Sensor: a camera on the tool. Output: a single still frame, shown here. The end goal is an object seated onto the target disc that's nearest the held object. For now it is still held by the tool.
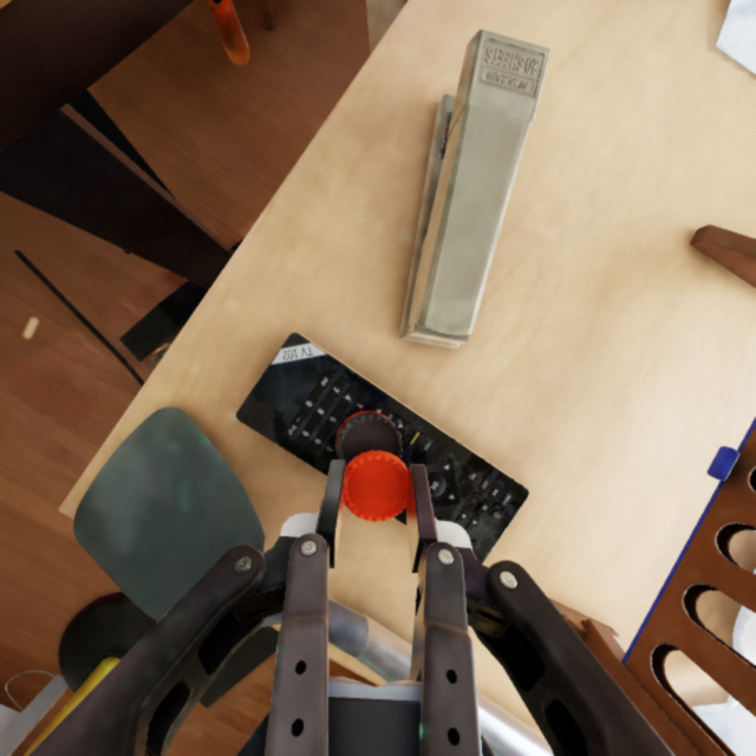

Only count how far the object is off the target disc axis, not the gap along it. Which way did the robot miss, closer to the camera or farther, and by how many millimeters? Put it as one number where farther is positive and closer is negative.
+15.8 mm

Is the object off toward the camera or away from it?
away

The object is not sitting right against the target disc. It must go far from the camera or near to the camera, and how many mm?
Near to the camera, by 15.8 mm.

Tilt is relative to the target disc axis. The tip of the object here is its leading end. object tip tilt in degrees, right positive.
5

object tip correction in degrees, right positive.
-5

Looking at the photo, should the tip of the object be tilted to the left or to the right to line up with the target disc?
To the left.
